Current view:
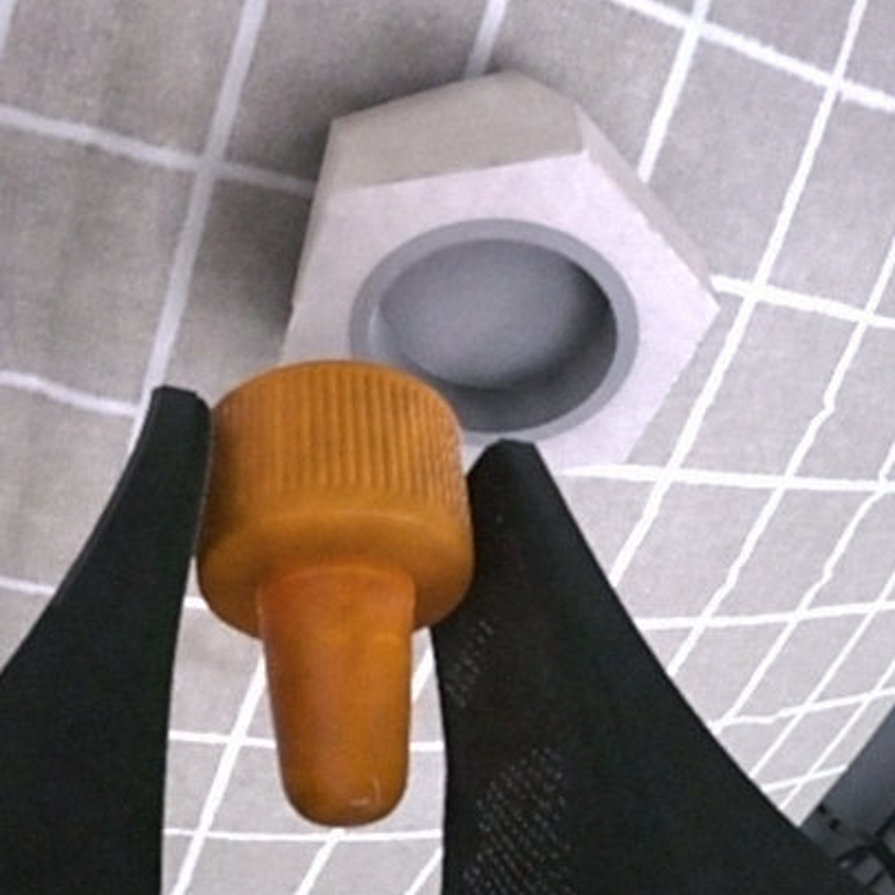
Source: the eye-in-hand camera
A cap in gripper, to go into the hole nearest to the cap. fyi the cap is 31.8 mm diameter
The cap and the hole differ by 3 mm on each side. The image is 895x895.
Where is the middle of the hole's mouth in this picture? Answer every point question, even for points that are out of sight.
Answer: [493, 344]
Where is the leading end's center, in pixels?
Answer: [328, 452]
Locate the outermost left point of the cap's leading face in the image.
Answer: [196, 452]
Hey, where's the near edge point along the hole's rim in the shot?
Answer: [510, 238]
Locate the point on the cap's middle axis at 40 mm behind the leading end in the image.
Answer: [347, 765]
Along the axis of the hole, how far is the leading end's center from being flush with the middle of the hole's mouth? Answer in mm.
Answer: 31.4 mm
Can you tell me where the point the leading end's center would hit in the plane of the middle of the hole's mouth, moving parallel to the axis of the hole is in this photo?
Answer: [362, 300]
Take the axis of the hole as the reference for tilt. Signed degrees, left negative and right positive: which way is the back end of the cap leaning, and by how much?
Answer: +11°
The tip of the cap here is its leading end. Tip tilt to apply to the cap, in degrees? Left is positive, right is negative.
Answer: -11°
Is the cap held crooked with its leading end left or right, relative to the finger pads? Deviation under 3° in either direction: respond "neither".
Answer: neither
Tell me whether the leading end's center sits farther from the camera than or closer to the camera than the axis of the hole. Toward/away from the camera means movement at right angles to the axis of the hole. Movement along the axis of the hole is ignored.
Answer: Closer
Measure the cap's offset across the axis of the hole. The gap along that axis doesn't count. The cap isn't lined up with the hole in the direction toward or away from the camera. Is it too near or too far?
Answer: Too near
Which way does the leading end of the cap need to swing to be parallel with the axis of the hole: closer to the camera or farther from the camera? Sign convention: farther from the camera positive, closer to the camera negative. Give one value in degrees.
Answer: 3
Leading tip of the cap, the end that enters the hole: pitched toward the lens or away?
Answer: Toward the lens
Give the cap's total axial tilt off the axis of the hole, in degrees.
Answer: 12°
